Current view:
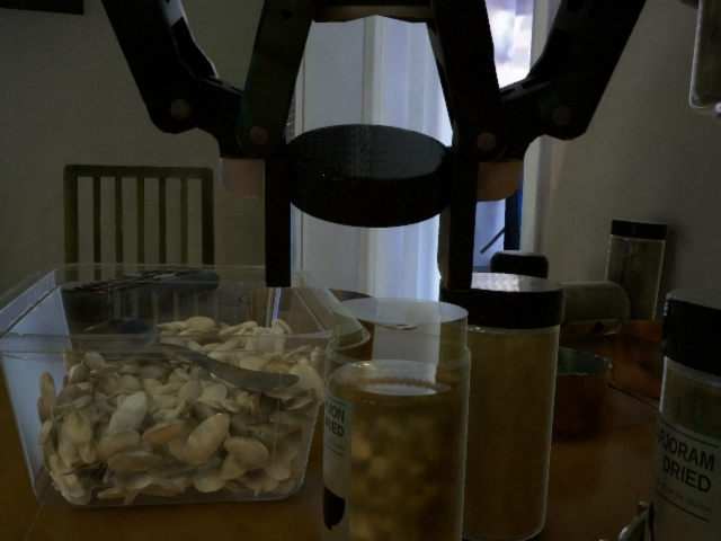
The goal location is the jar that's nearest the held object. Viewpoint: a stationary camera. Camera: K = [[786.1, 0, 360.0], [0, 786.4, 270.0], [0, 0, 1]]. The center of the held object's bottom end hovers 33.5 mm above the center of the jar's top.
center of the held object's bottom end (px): [367, 193]
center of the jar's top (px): [399, 308]
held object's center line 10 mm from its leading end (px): [369, 158]
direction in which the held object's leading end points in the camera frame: [-0.05, 0.88, 0.48]
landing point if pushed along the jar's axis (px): [362, 313]
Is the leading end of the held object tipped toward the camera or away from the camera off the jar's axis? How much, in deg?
away, 20°
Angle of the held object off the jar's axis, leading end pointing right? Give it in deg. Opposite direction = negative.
-1
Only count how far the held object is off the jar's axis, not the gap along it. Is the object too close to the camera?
Yes.
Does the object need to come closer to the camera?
No.
